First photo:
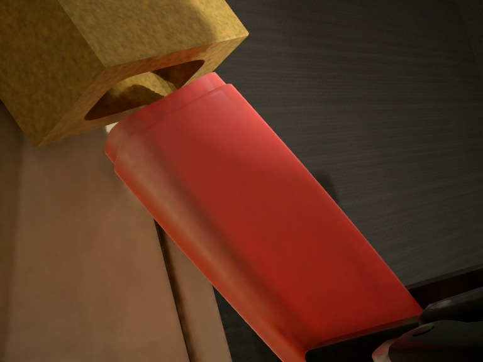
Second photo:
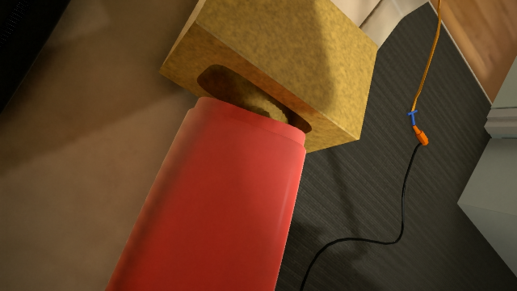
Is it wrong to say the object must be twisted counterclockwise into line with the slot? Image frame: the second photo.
Yes
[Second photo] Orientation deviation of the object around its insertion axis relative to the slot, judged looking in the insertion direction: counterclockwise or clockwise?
counterclockwise
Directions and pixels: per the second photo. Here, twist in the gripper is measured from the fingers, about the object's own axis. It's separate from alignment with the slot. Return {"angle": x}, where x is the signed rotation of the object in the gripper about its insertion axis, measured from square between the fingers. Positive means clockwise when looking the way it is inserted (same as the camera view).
{"angle": -19}
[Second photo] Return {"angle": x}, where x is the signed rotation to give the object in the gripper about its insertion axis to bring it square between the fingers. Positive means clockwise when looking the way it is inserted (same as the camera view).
{"angle": 19}
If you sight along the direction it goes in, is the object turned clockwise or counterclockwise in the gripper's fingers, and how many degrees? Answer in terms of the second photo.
Counterclockwise, 19 degrees
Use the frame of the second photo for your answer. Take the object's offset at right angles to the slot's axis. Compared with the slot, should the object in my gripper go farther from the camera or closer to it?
It should go closer to the camera.
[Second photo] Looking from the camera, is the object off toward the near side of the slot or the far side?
Far side
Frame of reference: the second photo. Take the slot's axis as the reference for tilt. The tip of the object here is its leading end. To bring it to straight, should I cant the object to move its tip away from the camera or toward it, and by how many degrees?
Tip toward the camera, 9°
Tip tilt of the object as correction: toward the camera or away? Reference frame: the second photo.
As correction, the tip should be tilted 9° toward the camera.
